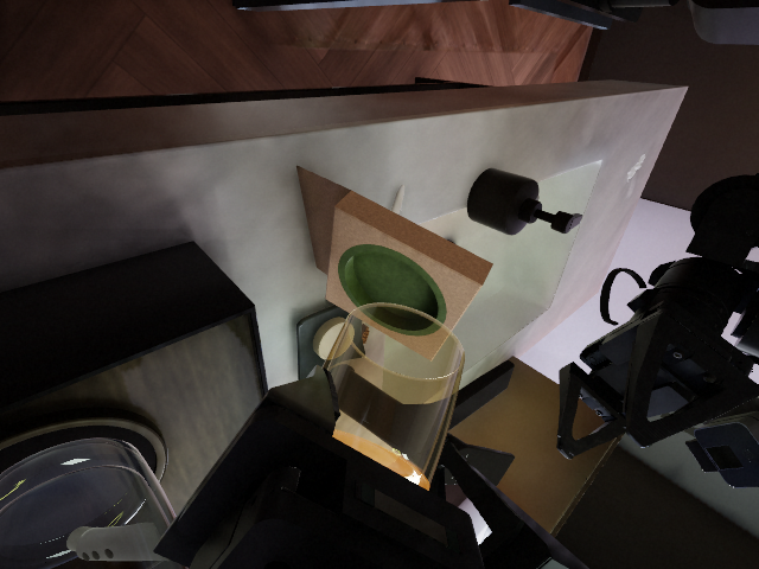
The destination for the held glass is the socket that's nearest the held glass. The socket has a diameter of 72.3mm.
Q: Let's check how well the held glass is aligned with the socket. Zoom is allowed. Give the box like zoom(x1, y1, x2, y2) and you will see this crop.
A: zoom(230, 140, 630, 540)
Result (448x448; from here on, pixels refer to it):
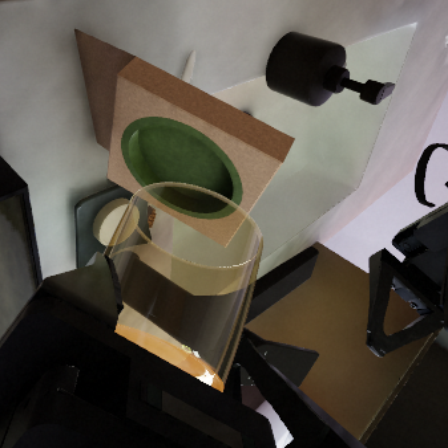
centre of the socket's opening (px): (178, 172)
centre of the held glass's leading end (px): (193, 228)
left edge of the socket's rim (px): (129, 140)
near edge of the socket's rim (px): (197, 138)
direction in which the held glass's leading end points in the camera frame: [0.33, -0.70, 0.64]
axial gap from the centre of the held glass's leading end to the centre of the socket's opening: 39.4 mm
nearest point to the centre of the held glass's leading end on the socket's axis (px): (145, 218)
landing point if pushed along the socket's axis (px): (224, 177)

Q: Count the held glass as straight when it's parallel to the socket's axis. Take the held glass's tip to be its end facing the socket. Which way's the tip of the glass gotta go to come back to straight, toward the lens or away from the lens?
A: Toward

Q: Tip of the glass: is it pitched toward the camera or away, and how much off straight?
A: Away, 3.2°

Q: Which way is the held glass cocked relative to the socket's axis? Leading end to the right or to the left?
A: left

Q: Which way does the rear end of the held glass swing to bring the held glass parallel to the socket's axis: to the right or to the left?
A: left

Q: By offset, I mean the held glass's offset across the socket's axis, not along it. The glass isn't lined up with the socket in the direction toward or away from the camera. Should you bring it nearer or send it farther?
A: Farther

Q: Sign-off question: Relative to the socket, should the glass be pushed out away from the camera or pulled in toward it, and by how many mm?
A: Out away from the camera, 20.2 mm
